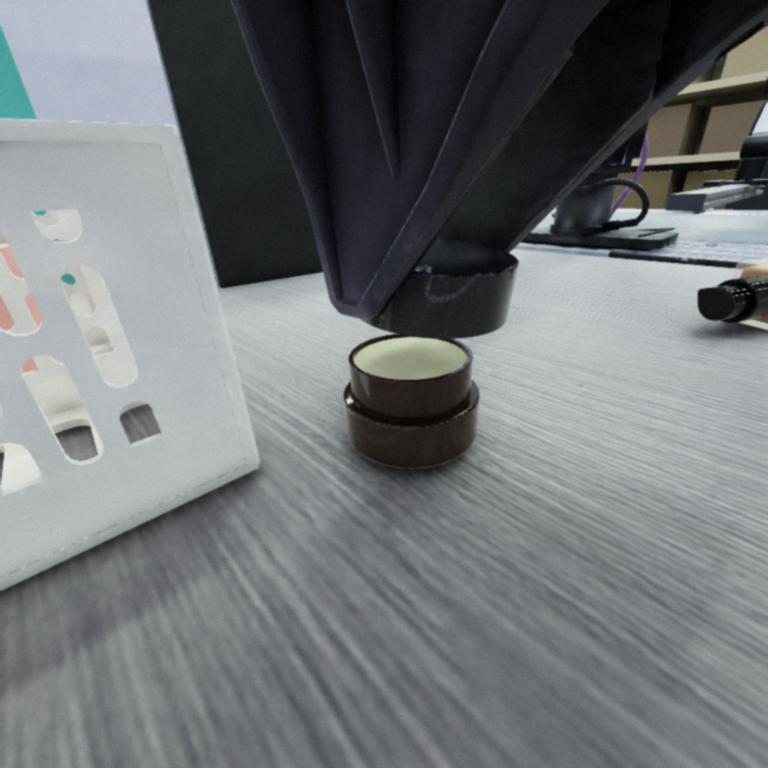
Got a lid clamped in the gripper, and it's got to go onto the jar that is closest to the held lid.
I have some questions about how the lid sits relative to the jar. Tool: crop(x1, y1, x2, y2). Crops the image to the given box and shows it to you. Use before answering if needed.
crop(280, 180, 570, 470)
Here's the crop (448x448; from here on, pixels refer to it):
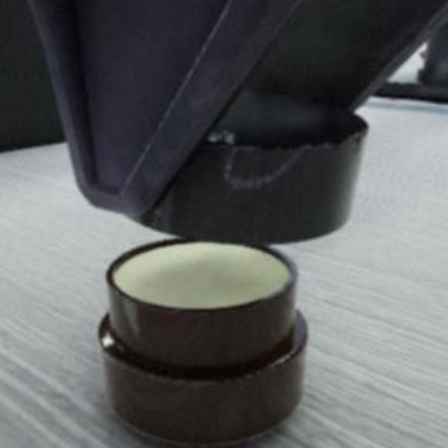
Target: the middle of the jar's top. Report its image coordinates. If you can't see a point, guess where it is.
[200, 268]
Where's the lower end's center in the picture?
[229, 198]
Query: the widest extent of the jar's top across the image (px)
191
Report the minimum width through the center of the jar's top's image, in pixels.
76
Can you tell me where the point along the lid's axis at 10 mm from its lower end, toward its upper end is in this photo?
[234, 145]
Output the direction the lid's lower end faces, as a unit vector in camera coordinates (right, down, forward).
[-0.04, 0.86, 0.51]
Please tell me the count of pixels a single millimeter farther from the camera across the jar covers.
1.9
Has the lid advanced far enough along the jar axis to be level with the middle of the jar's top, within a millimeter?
no
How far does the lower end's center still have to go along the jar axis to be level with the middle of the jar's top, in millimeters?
16 mm
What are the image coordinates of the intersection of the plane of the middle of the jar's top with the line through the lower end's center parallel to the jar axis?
[228, 275]
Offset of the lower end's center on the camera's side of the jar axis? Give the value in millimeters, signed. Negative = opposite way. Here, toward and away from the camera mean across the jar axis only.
4
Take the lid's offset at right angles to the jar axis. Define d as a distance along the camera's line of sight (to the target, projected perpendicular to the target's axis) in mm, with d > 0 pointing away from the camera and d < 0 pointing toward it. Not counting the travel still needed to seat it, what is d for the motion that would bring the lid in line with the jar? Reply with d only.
4
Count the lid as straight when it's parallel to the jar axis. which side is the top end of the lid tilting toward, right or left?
right
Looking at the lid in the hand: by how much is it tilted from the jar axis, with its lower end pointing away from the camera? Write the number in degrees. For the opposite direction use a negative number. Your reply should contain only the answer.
2
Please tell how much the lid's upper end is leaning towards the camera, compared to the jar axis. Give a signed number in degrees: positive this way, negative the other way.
2
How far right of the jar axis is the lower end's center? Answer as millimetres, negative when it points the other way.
6
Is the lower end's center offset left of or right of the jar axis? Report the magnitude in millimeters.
6 mm right
